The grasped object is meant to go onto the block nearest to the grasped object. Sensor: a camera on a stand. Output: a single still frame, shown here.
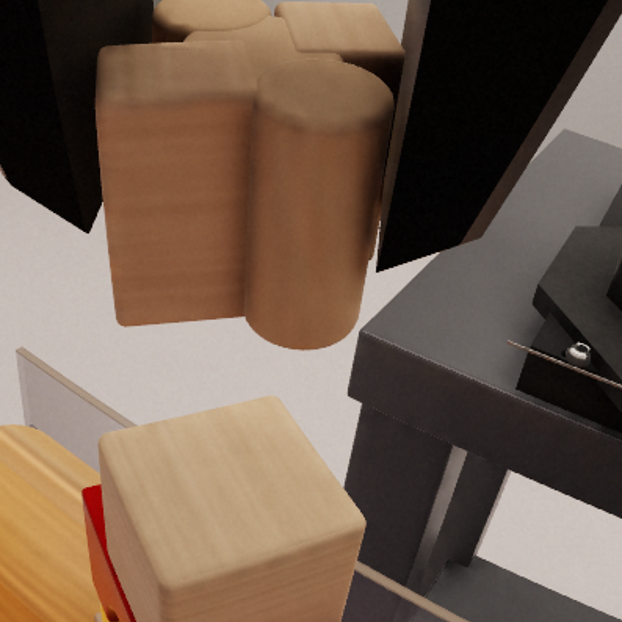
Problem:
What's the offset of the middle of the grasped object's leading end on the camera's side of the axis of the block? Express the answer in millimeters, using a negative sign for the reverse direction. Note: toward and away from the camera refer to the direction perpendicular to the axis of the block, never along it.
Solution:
-0.3
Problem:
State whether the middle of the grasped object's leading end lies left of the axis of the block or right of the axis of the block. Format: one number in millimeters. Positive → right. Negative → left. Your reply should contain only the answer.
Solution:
0.0
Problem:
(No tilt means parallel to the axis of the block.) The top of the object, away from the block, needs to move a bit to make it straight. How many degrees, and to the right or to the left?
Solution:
3° to the right
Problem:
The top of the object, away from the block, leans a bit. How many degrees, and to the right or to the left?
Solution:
3° to the left
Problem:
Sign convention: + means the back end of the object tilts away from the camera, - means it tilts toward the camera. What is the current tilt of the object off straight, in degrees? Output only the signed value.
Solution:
-10
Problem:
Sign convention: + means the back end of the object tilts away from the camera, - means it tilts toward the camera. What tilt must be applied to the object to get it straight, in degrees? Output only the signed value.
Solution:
+10
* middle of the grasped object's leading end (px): (246, 256)
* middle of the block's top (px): (227, 475)
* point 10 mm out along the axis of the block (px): (231, 421)
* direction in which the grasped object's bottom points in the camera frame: [-0.10, 0.76, 0.65]
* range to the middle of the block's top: 11.0 cm
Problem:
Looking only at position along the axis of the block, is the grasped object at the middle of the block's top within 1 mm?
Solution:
no
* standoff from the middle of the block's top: 34.4 mm
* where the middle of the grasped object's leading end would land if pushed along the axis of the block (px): (227, 473)
